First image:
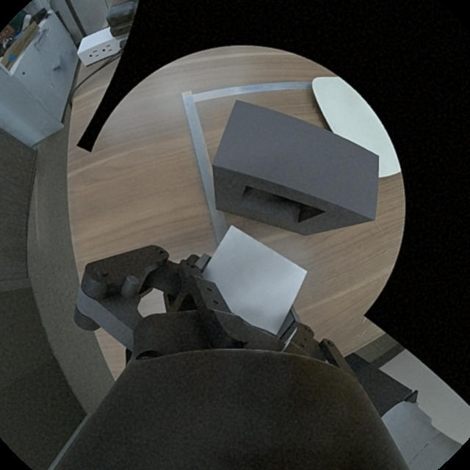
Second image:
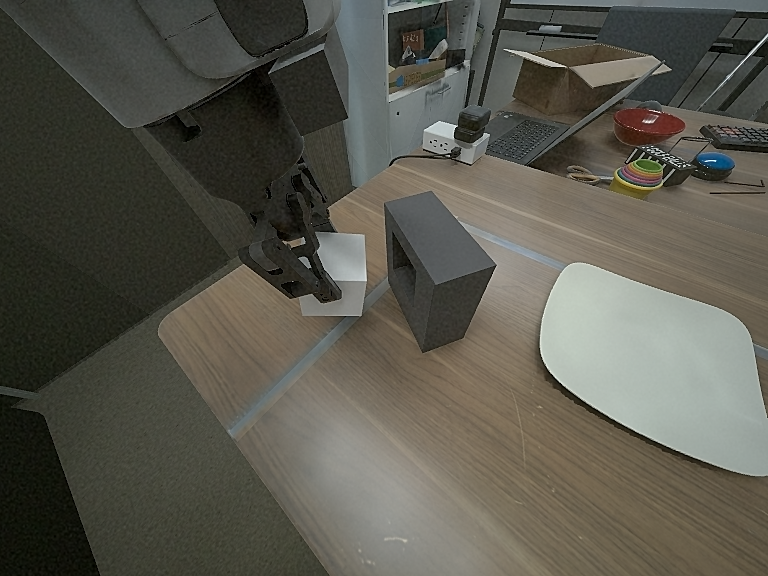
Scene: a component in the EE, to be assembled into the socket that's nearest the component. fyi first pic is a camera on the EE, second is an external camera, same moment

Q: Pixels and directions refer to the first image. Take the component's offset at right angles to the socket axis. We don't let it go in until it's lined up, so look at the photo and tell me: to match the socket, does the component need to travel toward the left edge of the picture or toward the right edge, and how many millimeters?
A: Toward the right edge, 6 mm
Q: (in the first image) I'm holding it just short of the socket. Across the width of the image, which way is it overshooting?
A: To the left.
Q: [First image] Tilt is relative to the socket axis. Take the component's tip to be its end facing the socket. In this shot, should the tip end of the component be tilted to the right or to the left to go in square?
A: It should be tilted to the left.
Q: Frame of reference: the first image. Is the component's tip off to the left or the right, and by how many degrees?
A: The right, 12°
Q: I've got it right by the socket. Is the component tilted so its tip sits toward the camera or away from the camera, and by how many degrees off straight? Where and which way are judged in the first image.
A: Tip away from the camera, 14°
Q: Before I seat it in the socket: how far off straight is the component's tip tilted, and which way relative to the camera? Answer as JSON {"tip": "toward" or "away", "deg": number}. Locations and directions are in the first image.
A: {"tip": "away", "deg": 14}
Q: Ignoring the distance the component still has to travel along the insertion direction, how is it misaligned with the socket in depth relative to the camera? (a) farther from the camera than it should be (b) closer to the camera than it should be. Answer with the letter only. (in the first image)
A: b
